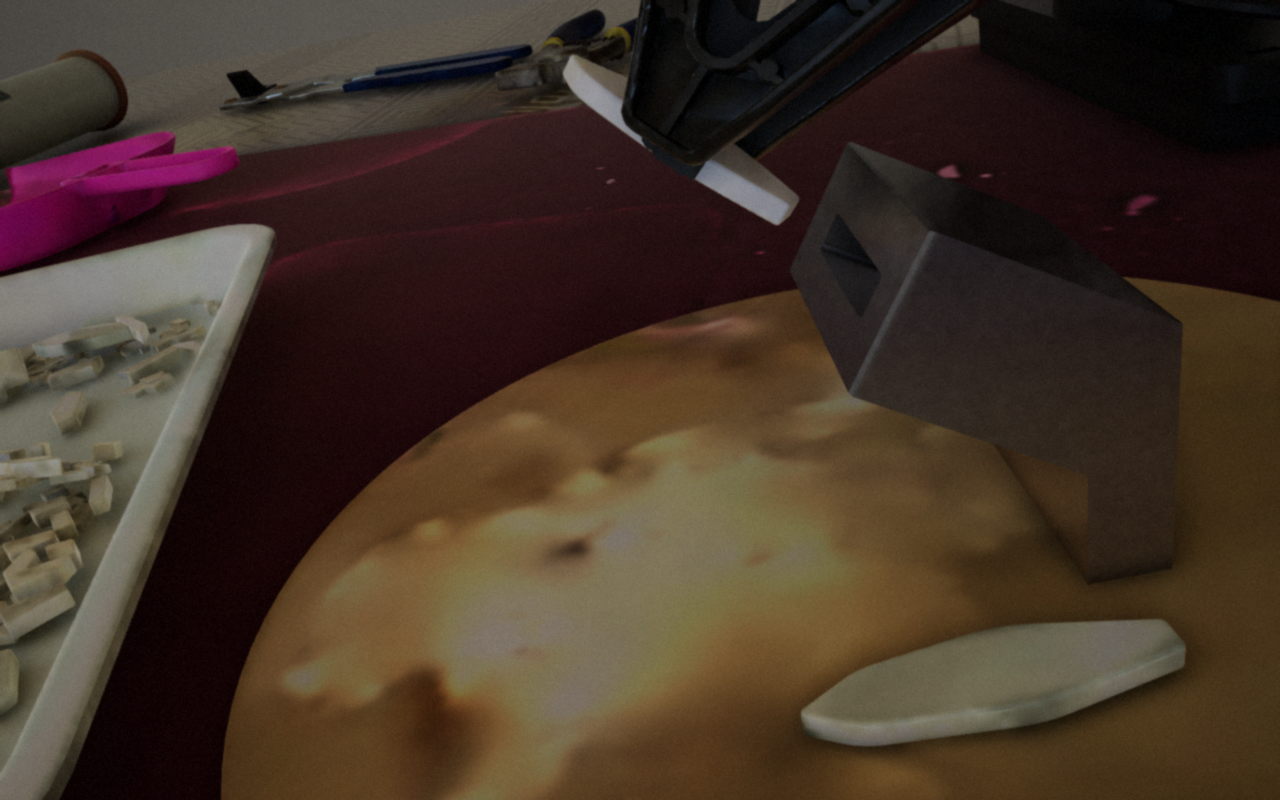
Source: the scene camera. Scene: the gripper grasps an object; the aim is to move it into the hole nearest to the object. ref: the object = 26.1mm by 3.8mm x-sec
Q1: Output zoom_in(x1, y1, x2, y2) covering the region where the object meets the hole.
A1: zoom_in(430, 0, 990, 560)
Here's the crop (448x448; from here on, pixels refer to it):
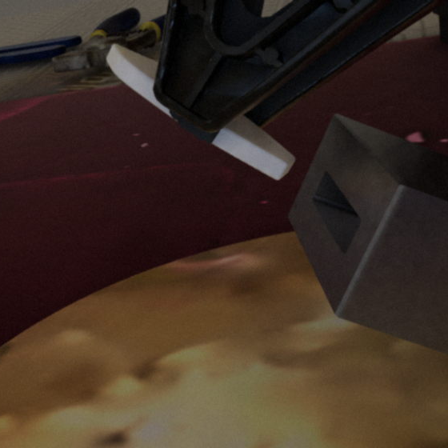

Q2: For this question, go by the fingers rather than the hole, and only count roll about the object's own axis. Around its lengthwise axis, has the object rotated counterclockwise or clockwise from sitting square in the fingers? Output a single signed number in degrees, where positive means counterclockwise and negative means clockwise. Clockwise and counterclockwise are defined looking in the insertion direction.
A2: -5

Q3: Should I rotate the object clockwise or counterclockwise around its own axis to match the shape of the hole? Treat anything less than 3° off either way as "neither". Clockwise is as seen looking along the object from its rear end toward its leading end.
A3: neither

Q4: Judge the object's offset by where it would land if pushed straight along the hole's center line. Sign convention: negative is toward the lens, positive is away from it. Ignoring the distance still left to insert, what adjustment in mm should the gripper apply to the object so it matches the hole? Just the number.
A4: -10.3

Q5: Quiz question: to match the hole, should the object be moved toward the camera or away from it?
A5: Toward it

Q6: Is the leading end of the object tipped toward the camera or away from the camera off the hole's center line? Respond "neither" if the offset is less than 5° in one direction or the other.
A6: Toward

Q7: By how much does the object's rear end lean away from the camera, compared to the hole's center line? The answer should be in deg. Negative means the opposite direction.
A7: 24

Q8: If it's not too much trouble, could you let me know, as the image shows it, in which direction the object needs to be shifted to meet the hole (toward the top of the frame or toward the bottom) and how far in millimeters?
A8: Toward the bottom of the frame, 3.7 mm

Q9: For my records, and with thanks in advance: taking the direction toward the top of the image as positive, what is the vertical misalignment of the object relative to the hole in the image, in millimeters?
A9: +3.7 mm

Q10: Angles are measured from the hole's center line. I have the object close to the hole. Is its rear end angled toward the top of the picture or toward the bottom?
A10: Top

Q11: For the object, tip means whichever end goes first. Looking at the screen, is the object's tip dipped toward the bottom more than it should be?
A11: Yes
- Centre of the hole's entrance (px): [334, 210]
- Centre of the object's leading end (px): [290, 171]
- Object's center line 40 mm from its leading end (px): [118, 55]
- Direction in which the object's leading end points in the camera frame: [0.79, 0.58, -0.18]
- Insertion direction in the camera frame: [0.94, 0.30, 0.18]
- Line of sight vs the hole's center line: 72°
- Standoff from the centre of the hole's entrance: 7.1 mm
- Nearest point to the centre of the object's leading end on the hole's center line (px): [296, 196]
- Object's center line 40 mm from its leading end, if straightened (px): [80, 94]
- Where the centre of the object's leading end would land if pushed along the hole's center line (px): [325, 184]
